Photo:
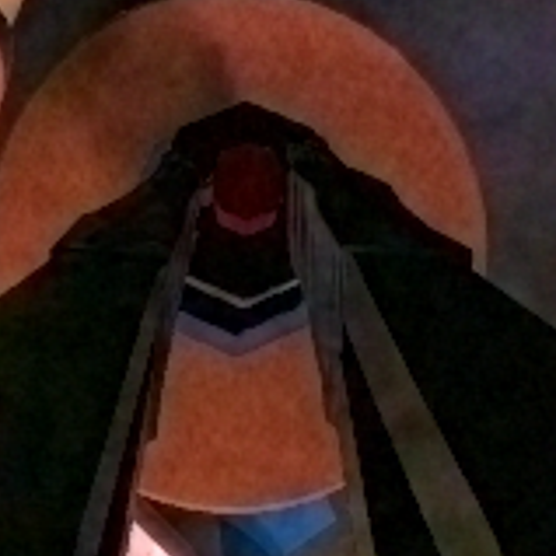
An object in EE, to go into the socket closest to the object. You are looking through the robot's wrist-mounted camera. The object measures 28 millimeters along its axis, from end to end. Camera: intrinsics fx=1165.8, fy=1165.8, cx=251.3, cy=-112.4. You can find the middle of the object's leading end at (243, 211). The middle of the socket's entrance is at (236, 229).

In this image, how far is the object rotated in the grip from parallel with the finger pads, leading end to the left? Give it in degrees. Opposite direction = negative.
-1
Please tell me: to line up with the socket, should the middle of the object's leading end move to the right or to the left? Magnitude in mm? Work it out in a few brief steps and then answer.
Leading end at (243, 211), socket at (236, 229)
Gap along the axis ≈ 12.7 mm
Pushed straight in, it lands at (240, 218)
Its miss has a component of 3.5 px to the right
Scale that way ≈ 6.54 px/mm
Offset = 3.5 / 6.54 = 0.5 mm
Final answer: 0.5 mm left
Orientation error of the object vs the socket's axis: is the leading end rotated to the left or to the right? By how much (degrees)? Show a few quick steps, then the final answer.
Leading end at (243, 211)
20 mm back along its center line: (247, 191)
If it were straight, that would be at (249, 198)
The difference has a component of 1.6 px to the left
At about 7.87 px/mm, that's 1.6 / 7.87 = 0.2 mm
Its back end leans asin(0.2 / 20) = 1° that way, so its leading end points to the right
Final answer: 1 degree right
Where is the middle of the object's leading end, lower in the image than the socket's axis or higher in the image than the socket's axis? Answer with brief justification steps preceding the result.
Leading end at (243, 211), socket at (236, 229)
Gap along the axis ≈ 12.7 mm
Pushed straight in, it lands at (240, 218)
Its miss has a component of 10.7 px toward the top of the picture
Scale that way ≈ 6.79 px/mm
Offset = 10.7 / 6.79 = 1.6 mm
Final answer: higher
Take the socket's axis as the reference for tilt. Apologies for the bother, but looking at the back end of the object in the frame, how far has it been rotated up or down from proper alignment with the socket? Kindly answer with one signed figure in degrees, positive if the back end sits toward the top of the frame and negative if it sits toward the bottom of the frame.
+3°
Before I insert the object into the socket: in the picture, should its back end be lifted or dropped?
Dropped
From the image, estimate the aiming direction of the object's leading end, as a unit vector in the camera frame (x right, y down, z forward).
[-0.03, 0.39, 0.92]
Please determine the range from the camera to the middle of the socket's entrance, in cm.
18.5 cm
